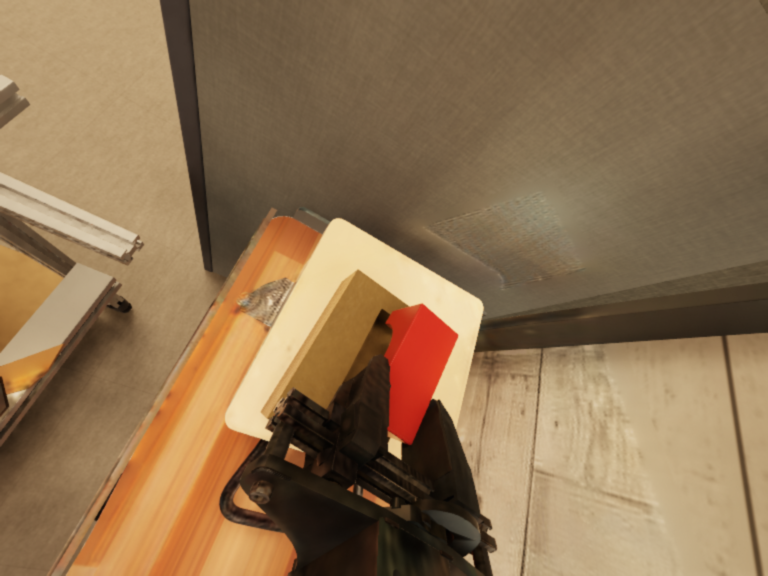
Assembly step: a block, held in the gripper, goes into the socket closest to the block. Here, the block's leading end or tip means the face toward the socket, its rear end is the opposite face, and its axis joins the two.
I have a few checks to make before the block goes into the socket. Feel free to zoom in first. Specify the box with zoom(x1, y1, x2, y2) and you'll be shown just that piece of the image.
zoom(260, 280, 470, 490)
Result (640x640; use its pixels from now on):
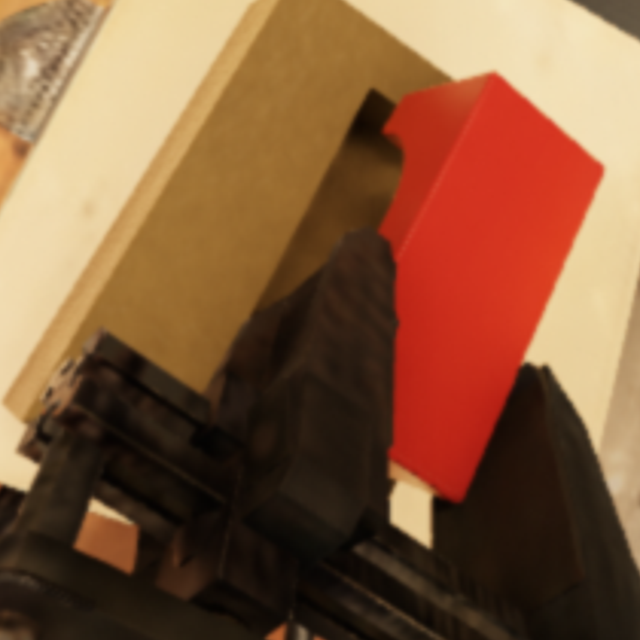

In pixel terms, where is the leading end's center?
(383, 269)

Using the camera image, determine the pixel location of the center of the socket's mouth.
(365, 270)

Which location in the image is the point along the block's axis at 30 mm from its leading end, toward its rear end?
(479, 274)

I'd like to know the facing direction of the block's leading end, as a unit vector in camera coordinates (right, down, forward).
[-0.50, 0.20, 0.85]

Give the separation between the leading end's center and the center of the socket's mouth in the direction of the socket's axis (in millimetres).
8 mm

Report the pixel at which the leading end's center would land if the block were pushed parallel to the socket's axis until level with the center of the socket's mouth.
(364, 270)

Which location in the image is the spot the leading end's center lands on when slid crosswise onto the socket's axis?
(384, 270)

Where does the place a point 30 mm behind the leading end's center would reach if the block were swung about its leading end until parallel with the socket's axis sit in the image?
(471, 266)

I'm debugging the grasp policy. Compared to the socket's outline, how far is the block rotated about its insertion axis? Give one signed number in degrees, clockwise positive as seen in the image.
3.0°

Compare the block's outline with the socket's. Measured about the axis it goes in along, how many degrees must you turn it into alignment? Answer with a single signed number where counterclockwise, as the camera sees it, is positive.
+3.0 degrees

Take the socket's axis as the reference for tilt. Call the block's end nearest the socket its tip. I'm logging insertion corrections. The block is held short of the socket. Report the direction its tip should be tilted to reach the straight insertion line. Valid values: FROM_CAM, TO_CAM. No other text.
FROM_CAM

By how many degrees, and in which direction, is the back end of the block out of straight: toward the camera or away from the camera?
2.6°, away from the camera

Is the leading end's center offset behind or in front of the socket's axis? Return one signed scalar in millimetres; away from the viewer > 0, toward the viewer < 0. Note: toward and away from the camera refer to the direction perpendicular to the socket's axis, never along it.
0

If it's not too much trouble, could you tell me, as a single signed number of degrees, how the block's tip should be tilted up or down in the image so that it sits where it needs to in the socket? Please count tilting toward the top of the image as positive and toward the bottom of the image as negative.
-2.4°

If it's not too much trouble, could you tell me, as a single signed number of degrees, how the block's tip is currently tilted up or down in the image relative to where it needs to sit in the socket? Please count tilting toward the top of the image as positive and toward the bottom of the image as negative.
+2.4°

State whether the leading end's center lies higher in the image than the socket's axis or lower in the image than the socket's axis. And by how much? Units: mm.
0 mm

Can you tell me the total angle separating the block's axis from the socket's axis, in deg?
3.5 degrees
